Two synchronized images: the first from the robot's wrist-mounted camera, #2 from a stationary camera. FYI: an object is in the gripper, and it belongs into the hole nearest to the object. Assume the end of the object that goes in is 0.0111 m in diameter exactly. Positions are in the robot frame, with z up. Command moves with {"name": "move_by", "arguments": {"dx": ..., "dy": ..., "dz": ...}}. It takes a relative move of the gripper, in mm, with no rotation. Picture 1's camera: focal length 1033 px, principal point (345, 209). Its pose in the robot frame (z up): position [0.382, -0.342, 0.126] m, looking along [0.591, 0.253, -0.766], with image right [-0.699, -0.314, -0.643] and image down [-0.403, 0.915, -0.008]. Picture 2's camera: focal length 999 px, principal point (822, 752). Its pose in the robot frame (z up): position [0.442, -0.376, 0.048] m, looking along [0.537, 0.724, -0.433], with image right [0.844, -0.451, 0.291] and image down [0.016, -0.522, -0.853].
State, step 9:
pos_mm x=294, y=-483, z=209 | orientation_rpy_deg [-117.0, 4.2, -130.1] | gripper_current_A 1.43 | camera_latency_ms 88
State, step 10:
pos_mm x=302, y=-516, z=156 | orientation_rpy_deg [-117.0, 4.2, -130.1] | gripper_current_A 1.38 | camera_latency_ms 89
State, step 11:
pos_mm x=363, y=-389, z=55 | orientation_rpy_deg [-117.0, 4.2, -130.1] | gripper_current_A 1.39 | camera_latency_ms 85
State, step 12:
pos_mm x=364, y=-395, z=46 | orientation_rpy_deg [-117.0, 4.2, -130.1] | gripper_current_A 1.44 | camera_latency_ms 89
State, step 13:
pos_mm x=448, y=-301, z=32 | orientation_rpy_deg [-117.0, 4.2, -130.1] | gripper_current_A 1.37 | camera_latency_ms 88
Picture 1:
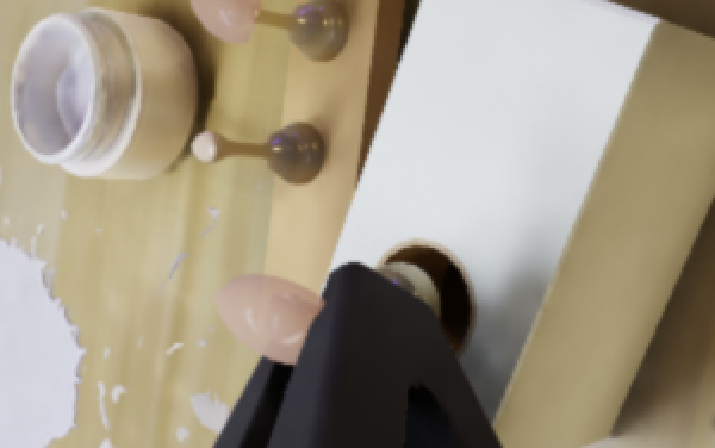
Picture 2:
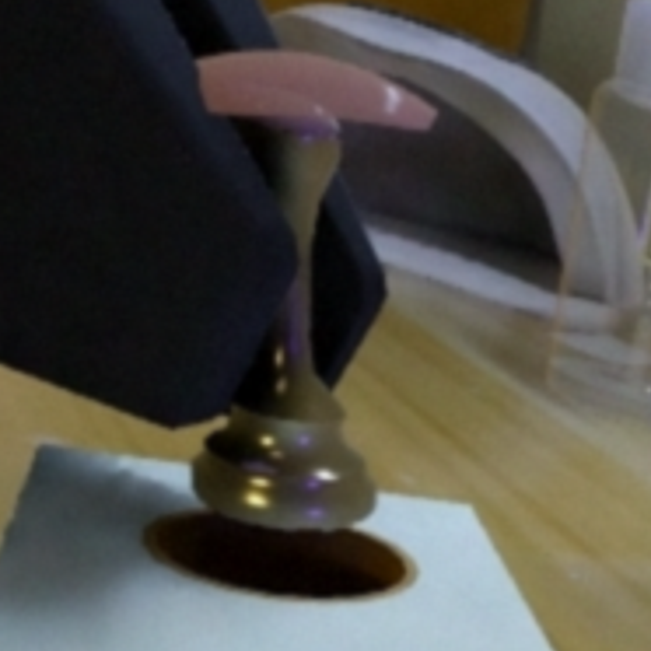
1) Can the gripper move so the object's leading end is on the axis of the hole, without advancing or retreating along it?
{"name": "move_by", "arguments": {"dx": 0, "dy": 0, "dz": 0}}
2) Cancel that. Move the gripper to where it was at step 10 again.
{"name": "move_by", "arguments": {"dx": -146, "dy": -215, "dz": 124}}
